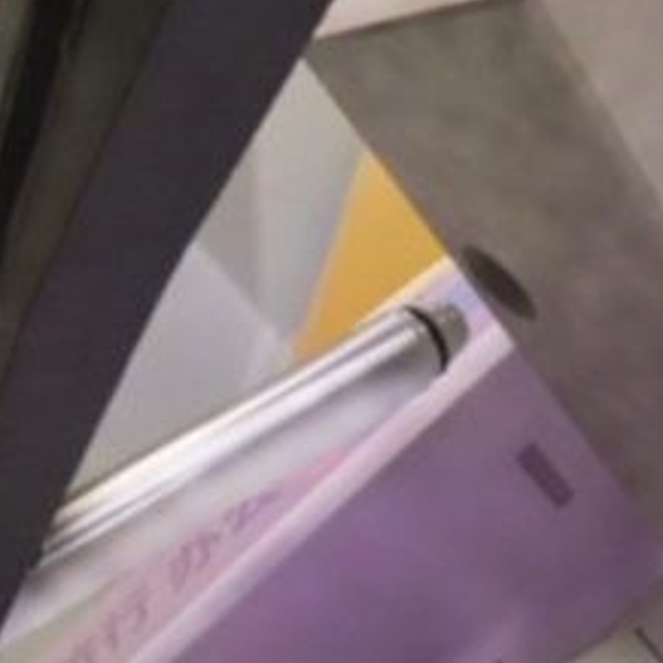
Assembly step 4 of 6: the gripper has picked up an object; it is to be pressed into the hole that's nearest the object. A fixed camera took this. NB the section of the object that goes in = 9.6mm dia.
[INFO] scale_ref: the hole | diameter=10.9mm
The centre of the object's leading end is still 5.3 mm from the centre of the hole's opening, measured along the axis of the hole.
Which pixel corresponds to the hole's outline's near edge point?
(509, 273)

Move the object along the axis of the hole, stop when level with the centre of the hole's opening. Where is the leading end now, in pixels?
(494, 286)

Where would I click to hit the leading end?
(457, 319)

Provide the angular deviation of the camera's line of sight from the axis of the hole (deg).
75.0°

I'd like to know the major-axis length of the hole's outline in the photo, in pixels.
104 px

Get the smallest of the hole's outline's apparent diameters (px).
28 px

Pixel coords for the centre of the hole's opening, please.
(498, 283)

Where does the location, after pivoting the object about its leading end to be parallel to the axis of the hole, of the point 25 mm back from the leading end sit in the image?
(288, 473)

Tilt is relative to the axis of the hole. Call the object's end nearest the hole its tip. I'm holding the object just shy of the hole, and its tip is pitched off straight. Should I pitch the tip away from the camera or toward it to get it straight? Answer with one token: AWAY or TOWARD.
TOWARD

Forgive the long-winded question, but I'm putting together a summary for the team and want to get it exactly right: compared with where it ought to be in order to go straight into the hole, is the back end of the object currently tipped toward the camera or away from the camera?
Toward

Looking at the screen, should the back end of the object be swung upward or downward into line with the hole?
downward

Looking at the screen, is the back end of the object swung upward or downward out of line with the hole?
upward
